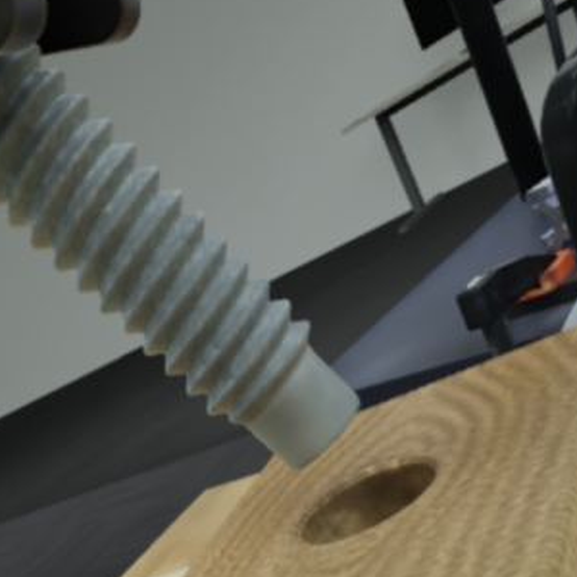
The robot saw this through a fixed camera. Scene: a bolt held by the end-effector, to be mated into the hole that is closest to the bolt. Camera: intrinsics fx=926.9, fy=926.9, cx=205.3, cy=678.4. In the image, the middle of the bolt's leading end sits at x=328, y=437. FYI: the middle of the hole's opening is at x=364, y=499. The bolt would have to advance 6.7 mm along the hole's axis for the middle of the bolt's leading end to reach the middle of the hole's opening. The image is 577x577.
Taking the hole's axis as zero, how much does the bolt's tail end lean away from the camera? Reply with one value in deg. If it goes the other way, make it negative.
4
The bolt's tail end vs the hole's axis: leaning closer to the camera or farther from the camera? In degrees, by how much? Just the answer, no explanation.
4° farther
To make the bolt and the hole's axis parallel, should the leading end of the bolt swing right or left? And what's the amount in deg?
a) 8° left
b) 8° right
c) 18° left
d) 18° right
c
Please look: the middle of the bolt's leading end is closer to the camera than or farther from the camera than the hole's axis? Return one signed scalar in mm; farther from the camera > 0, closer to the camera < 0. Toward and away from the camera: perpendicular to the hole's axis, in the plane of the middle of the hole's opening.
0.2
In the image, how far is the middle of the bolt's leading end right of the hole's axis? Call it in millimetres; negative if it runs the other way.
-0.4
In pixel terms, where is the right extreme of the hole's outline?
x=432, y=463
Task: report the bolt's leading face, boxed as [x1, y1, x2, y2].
[294, 400, 363, 473]
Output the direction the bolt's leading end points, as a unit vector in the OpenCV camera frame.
[0.74, 0.62, 0.26]
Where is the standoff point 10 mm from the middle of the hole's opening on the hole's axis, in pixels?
x=315, y=402
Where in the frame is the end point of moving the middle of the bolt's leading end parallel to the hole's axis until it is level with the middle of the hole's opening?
x=360, y=500
